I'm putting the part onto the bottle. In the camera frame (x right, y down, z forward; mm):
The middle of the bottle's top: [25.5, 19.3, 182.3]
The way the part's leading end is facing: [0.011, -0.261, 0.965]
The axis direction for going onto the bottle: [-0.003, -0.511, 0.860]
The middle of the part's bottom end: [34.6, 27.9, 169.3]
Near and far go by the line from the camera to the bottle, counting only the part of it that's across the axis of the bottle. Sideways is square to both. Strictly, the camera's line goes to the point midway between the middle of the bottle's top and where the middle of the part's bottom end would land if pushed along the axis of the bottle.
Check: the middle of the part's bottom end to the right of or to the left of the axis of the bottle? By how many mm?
Right, 8 mm

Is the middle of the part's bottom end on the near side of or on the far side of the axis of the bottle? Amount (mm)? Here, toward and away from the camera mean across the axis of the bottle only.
Far side, 3 mm

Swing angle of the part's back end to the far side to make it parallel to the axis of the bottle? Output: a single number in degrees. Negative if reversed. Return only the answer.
15

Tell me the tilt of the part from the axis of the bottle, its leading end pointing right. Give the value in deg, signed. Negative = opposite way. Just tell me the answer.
-3
